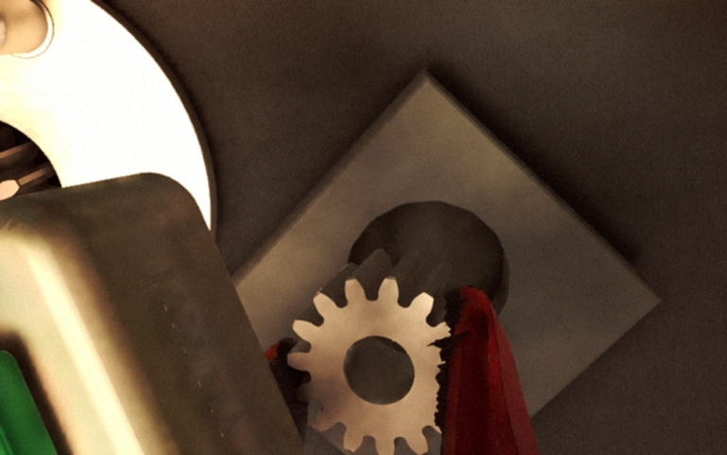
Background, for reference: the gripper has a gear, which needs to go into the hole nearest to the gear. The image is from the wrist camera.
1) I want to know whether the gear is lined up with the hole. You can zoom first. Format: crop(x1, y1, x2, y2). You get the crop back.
crop(260, 115, 600, 455)
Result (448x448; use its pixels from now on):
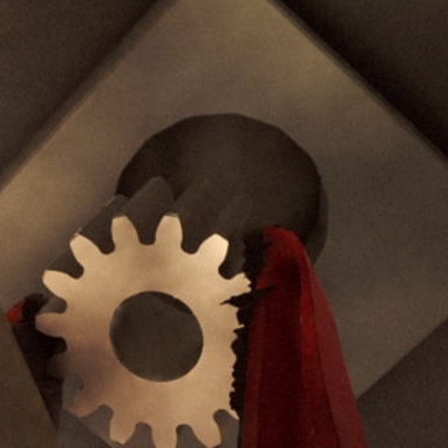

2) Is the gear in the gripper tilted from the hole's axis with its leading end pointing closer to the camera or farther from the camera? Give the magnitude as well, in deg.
farther, 4 deg

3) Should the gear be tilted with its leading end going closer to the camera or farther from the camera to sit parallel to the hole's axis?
closer

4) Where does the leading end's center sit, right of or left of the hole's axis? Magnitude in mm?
left, 6.8 mm

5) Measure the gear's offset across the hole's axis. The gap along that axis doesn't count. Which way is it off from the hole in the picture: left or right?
Left

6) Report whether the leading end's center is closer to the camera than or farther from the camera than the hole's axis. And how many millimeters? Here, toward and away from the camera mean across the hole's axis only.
farther, 5.9 mm

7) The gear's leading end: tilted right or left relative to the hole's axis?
right
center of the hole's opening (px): (219, 218)
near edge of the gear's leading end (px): (183, 173)
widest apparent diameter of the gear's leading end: 228 px
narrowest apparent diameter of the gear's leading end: 208 px
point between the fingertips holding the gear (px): (167, 288)
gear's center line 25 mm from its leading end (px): (156, 336)
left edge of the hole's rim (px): (111, 223)
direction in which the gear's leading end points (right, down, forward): [0.26, -0.21, 0.94]
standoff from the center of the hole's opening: 18.8 mm
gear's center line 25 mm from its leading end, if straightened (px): (189, 345)
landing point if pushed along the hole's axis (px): (187, 247)
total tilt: 13 deg
